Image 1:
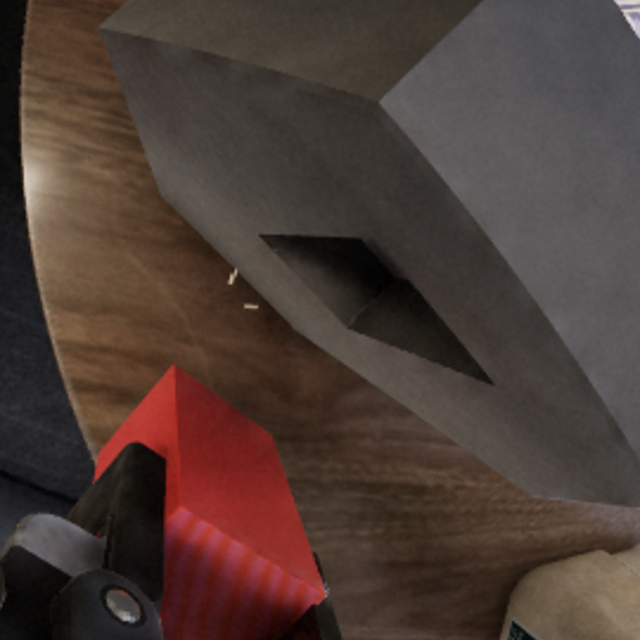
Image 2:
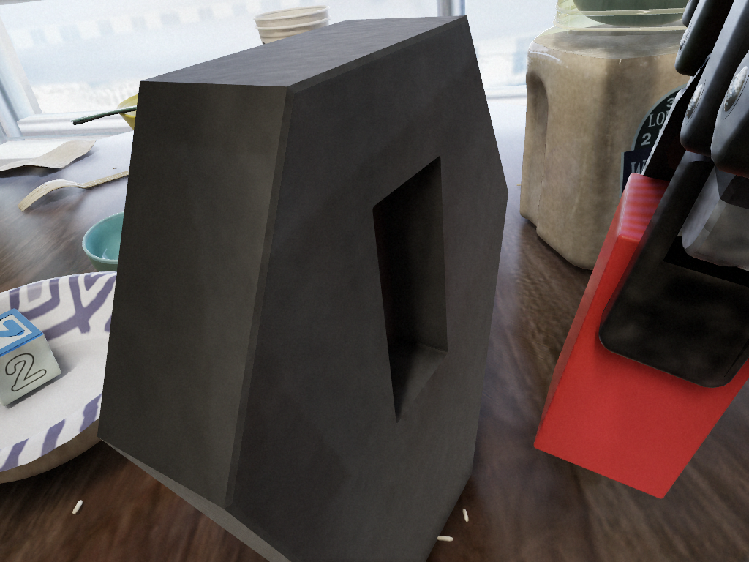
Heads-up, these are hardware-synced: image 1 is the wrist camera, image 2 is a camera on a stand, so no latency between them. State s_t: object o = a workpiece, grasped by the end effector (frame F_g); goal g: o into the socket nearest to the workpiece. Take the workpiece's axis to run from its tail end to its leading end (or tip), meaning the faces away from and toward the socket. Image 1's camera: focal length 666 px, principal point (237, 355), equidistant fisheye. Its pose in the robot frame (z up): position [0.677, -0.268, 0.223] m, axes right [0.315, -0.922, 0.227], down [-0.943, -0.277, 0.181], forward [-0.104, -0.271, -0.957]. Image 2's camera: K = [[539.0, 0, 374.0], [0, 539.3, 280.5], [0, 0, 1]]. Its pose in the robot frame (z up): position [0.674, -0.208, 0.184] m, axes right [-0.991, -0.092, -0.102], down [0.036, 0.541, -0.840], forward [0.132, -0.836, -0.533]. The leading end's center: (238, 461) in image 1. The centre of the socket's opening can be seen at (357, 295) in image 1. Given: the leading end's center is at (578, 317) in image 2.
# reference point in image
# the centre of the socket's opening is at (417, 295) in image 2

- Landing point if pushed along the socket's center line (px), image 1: (375, 314)
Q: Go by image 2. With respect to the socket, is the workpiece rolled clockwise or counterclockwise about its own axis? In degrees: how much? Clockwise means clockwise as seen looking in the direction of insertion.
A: Clockwise, 0.1 deg
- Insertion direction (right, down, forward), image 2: [-0.85, -0.20, 0.48]
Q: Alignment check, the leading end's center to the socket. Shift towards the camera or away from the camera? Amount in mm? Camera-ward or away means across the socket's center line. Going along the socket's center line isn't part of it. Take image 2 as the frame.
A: Towards, 4 mm
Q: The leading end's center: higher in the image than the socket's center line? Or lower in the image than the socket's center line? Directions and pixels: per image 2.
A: Higher
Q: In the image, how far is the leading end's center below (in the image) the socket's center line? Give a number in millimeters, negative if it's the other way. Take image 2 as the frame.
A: -4
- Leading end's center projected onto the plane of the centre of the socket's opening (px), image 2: (426, 282)
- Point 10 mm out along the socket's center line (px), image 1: (321, 334)
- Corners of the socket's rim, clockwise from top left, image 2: (372, 207), (440, 154), (447, 352), (396, 425)
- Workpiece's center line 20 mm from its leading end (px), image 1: (172, 531)
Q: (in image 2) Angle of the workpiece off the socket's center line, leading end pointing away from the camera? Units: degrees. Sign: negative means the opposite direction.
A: -11.3
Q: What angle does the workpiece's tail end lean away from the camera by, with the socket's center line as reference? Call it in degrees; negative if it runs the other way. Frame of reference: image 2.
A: 11.3
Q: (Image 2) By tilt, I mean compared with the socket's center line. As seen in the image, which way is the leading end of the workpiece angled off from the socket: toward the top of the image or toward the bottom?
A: top
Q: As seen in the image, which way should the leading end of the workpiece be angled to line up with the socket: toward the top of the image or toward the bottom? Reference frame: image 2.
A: bottom
